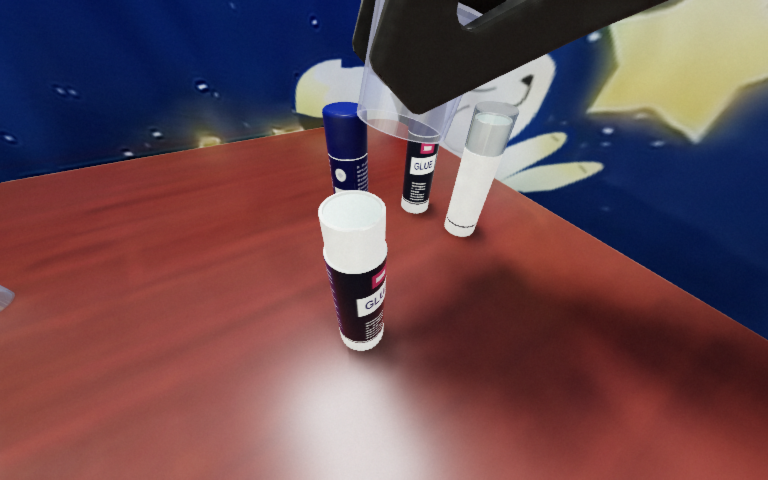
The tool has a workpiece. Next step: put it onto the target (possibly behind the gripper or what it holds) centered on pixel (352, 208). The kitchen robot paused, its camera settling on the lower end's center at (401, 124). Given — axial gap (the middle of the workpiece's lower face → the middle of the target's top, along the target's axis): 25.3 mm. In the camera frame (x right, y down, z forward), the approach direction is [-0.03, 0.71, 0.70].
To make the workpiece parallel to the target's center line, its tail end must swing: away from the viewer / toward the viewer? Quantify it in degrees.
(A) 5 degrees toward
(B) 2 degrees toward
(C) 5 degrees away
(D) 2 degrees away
A

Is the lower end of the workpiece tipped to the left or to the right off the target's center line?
left

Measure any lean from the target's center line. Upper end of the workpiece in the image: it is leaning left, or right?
right

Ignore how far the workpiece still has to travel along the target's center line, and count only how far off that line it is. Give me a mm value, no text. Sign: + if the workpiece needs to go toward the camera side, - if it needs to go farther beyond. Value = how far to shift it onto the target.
4.5

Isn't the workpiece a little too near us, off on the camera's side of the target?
No

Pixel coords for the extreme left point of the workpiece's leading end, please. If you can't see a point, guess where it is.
(356, 112)

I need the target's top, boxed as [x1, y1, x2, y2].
[318, 189, 386, 231]

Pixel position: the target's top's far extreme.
(354, 189)

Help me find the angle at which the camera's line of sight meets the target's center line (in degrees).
53

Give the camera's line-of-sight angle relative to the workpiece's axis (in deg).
77

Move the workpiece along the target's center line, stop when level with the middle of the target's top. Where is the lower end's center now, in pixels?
(395, 200)

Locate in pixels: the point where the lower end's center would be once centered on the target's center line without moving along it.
(346, 130)
